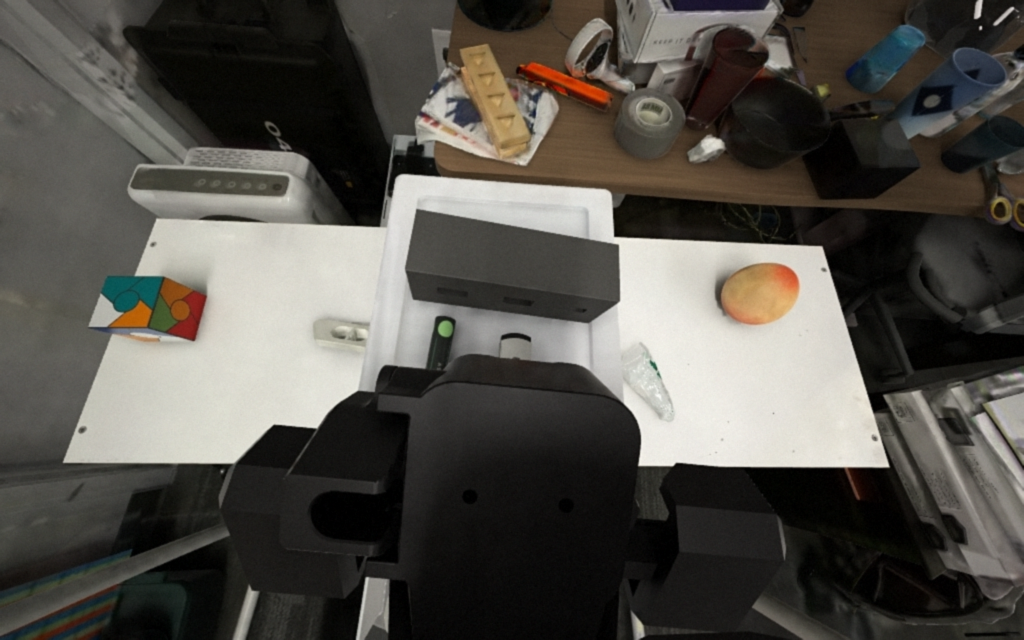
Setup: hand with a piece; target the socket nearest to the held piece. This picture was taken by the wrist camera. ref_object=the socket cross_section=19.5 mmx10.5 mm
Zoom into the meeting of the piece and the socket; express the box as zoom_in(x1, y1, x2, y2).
zoom_in(460, 270, 560, 370)
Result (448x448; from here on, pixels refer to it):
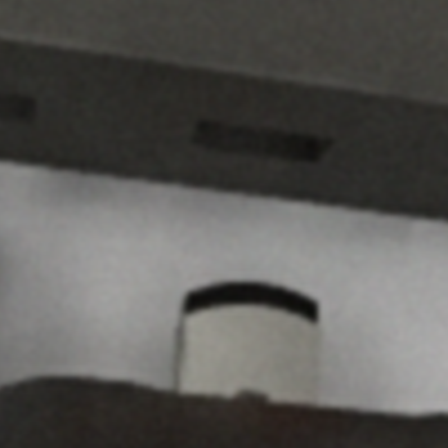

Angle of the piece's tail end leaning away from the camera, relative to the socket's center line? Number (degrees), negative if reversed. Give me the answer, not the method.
+4

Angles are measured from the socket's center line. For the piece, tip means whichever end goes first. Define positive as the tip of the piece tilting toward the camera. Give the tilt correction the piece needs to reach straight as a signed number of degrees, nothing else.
-4

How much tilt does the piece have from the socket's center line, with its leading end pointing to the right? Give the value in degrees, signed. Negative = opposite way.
-1

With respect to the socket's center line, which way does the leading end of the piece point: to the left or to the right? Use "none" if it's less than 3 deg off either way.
none
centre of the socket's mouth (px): [260, 142]
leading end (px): [250, 287]
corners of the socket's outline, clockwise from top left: [200, 120], [335, 139], [317, 163], [188, 145]
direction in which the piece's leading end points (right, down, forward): [0.05, -0.97, 0.24]
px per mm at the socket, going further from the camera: 2.5
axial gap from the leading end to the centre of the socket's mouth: 22.0 mm
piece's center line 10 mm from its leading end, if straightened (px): [245, 357]
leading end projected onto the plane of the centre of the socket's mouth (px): [261, 138]
